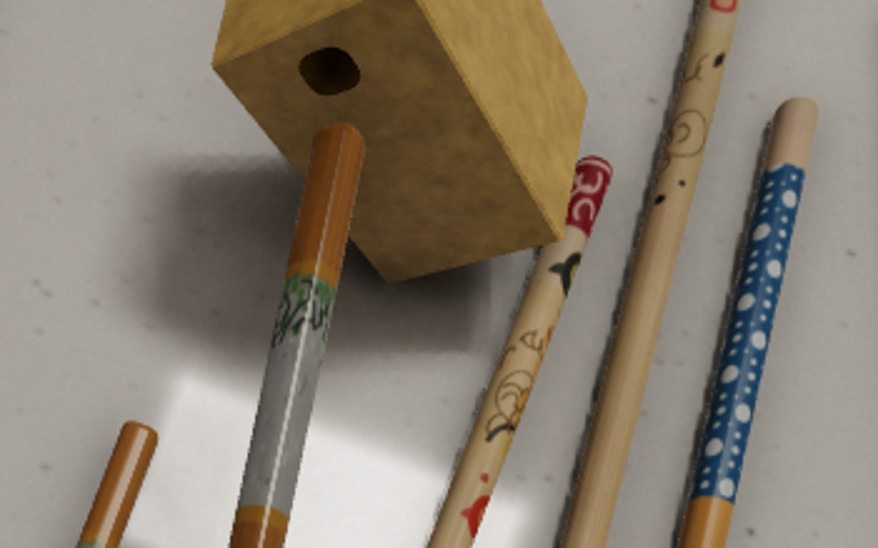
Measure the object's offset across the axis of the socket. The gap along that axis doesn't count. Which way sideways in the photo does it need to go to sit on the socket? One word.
left
